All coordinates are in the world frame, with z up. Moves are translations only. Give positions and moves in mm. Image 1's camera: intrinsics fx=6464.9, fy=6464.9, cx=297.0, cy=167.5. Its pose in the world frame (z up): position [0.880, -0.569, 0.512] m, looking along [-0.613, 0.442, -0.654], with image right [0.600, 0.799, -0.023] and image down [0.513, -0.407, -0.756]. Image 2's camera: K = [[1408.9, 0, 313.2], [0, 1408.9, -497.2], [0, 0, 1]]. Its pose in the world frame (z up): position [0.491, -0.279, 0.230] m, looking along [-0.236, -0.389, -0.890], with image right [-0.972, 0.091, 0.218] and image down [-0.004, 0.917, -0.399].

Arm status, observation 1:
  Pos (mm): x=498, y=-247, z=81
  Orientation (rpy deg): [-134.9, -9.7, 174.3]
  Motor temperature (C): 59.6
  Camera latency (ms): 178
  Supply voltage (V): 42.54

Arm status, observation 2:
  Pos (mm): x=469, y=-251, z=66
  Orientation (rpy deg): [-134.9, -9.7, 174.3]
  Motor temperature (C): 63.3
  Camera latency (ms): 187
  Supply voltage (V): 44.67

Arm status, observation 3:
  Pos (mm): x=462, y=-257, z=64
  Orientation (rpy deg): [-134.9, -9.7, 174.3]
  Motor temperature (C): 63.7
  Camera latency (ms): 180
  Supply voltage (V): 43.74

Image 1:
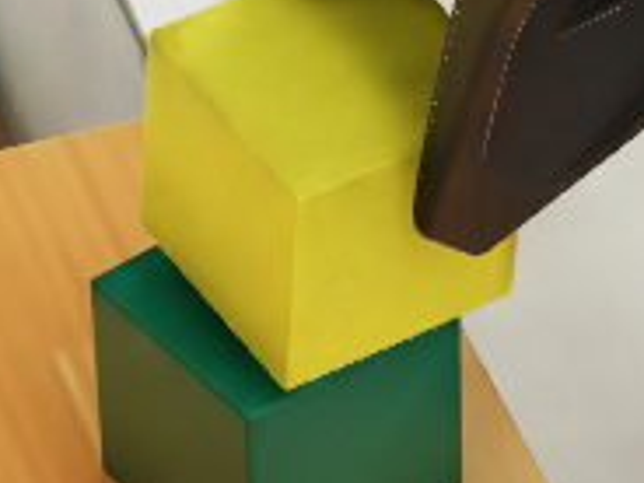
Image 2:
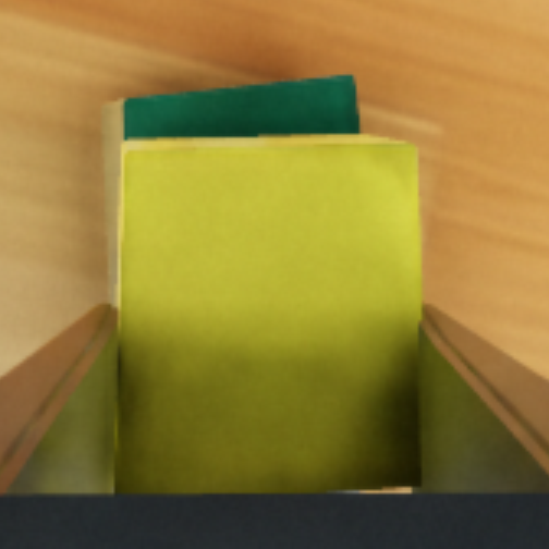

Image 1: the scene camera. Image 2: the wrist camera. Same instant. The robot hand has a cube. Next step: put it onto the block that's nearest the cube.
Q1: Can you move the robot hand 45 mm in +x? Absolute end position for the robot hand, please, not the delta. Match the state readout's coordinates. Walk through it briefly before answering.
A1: Now at x=462, y=-257, z=64
Move by x=45, y=0, z=0
x: 462 + 45 = 507
y: -257 + 0 = -257
z: 64 + 0 = 64
Final answer: x=507, y=-257, z=64
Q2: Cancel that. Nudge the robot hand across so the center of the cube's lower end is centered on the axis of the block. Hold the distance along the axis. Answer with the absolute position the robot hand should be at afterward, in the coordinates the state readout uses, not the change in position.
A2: x=461, y=-263, z=64
